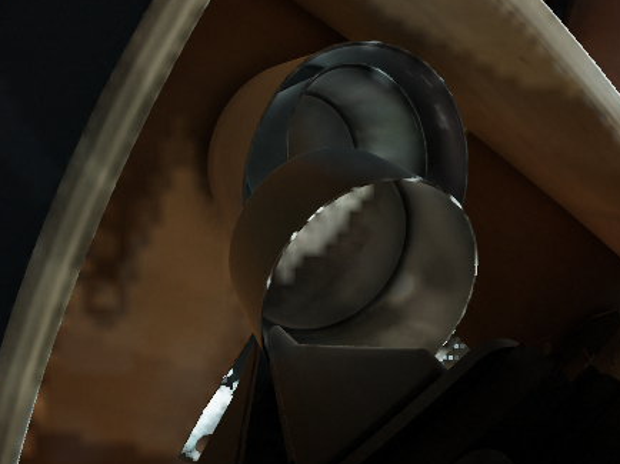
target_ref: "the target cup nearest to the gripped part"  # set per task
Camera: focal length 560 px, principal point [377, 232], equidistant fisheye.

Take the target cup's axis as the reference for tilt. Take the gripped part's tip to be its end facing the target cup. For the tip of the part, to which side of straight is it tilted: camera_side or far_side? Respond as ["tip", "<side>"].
["tip", "far_side"]
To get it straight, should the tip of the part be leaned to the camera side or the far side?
Lean it 2° to the camera side.
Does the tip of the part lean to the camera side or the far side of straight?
It leans to the far side, by 2°.
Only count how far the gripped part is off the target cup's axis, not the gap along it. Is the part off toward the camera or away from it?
toward
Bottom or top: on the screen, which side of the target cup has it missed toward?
bottom
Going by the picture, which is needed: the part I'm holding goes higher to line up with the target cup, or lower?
higher
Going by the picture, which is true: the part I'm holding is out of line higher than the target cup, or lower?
lower
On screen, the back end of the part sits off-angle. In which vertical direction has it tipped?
Down
